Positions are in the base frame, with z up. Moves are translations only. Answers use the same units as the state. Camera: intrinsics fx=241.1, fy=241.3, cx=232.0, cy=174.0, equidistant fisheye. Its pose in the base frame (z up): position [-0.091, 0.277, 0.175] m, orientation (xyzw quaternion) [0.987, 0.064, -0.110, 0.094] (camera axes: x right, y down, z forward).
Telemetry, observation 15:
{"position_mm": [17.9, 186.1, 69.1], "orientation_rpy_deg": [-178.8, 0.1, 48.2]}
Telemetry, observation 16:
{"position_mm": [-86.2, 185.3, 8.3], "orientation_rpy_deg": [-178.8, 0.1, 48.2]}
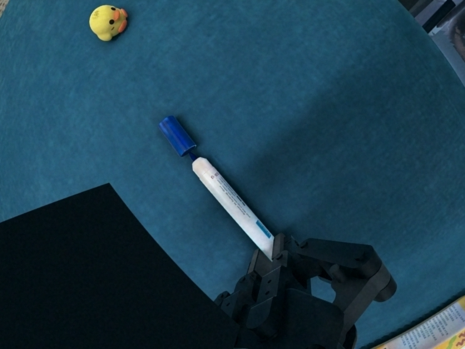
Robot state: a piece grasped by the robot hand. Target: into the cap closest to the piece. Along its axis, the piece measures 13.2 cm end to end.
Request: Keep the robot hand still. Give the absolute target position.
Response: [-86.2, 185.3, 8.3]

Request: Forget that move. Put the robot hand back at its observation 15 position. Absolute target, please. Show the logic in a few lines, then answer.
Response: Now at [-86.2, 185.3, 8.3]
Move by [104.1, 0.8, 60.8]
x: -86.2 + 104.1 = 17.9
y: 185.3 + 0.8 = 186.1
z: 8.3 + 60.8 = 69.1
Answer: [17.9, 186.1, 69.1]
